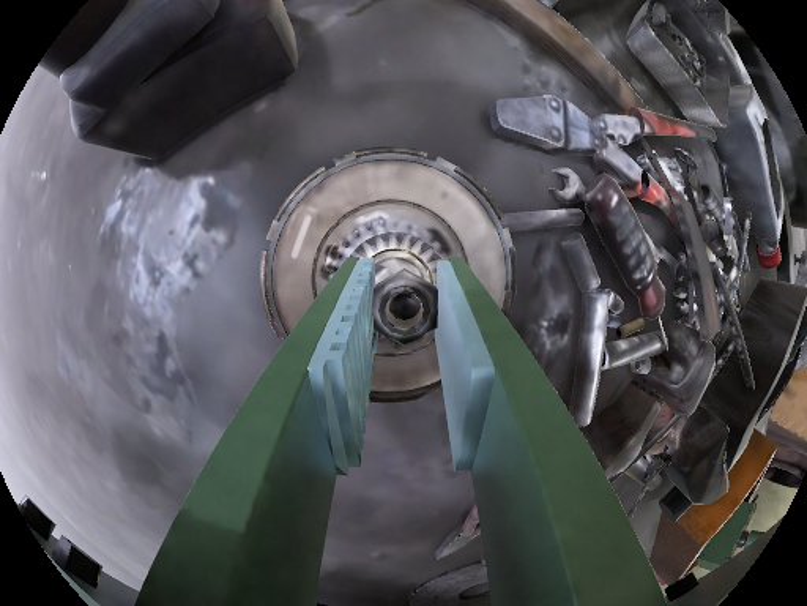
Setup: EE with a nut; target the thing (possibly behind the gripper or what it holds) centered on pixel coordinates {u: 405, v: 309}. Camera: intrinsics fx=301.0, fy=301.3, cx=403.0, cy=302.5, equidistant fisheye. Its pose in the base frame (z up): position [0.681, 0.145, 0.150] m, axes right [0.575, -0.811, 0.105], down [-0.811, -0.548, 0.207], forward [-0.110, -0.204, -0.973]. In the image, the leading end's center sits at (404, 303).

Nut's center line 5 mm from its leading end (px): (404, 307)
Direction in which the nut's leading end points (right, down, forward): [0.01, -0.21, 0.98]
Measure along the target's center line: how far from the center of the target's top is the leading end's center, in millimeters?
Unclear when looking along the axis: roughly 0 to 8 mm. A side view would help.
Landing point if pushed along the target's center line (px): (403, 302)
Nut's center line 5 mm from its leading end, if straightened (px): (406, 307)
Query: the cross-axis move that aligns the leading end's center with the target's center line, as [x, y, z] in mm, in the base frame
[-1.4, -1.5, 0.0]
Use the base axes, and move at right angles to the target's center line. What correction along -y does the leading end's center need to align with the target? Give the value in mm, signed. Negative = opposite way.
2
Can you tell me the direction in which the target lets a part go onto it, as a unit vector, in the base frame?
[0.00, 0.00, -1.00]
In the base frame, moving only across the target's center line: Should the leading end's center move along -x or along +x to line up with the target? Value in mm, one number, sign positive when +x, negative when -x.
-1
